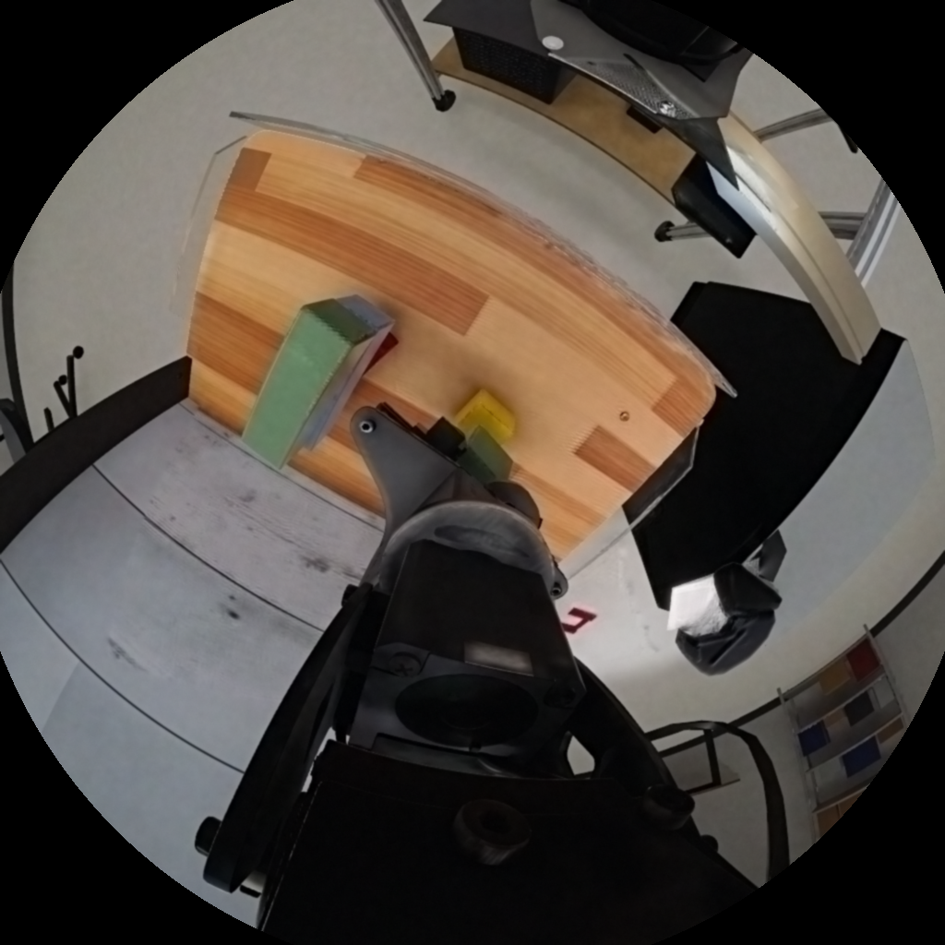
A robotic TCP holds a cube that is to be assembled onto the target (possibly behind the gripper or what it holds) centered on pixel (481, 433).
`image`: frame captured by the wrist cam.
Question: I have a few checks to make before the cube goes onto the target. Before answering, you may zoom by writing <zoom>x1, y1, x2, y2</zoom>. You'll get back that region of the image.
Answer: <zoom>390, 380, 520, 510</zoom>
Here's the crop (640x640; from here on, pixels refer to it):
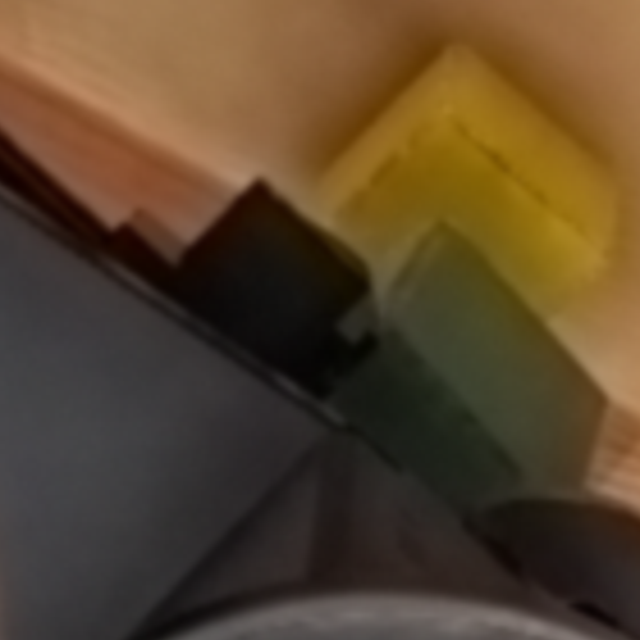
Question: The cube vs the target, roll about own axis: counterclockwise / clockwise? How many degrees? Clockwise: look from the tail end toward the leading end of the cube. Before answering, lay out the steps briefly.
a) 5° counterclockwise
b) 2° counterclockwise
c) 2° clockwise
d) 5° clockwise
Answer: Across its leading end, its midline runs from (347, 281) to (518, 469)
Matched to the target, that would run from (339, 288) to (525, 463)
So it's rolled about 5° clockwise
So: d
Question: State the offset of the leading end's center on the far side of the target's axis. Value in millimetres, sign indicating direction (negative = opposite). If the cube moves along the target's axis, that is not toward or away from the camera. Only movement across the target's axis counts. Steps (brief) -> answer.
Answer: Leading end at (434, 376), target at (451, 260)
Gap along the axis ≈ 29.4 mm
Pushed straight on, it lands at (453, 259)
Its miss has a component of 2.0 px towards the camera
Scale that way ≈ 7.11 px/mm
Offset = 2.0 / 7.11 = 0.3 mm
So: -0.3
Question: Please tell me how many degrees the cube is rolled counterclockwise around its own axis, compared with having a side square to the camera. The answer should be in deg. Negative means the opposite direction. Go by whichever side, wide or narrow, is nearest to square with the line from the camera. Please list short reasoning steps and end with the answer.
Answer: Across its leading end, its midline runs from (347, 281) to (518, 469)
Square to the camera, that would run from (318, 318) to (549, 435)
So it's rolled about 24° clockwise
So: -24
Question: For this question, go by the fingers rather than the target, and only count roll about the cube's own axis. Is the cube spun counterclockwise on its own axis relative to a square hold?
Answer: No
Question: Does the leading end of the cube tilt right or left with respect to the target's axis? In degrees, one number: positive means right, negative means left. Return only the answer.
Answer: 9
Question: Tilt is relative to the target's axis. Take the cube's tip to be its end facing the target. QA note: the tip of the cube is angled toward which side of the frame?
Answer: Right
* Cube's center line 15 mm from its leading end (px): (400, 442)
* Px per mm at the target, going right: 8.0
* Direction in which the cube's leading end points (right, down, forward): [0.24, -0.49, 0.84]
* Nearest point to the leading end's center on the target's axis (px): (431, 378)
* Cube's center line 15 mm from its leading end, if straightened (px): (421, 449)
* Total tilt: 9°
